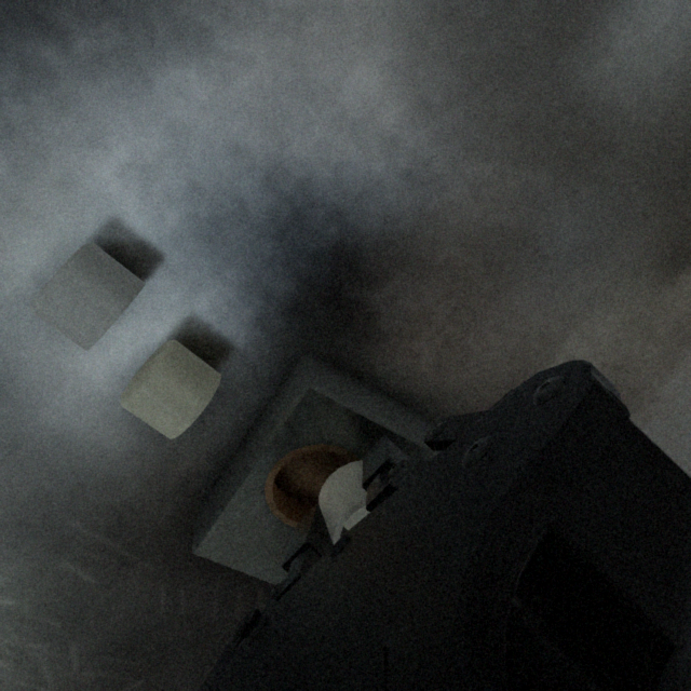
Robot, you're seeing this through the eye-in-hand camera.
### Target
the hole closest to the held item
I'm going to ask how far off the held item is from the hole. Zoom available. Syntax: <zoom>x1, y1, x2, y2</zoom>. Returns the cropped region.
<zoom>180, 390, 460, 670</zoom>
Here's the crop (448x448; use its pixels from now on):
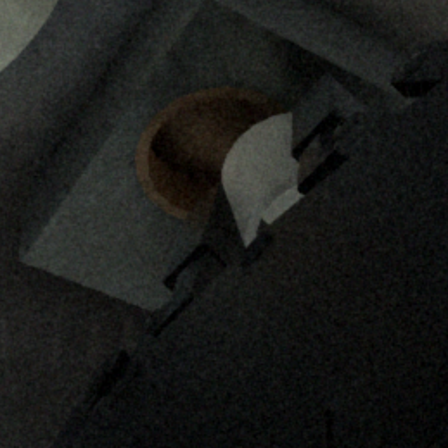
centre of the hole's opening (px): (220, 157)
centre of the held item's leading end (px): (282, 163)
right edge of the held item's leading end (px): (342, 144)
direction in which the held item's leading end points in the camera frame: [-0.27, -0.36, 0.89]
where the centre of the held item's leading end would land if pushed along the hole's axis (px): (279, 149)
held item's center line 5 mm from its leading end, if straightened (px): (287, 185)
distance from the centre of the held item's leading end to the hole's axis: 9 mm
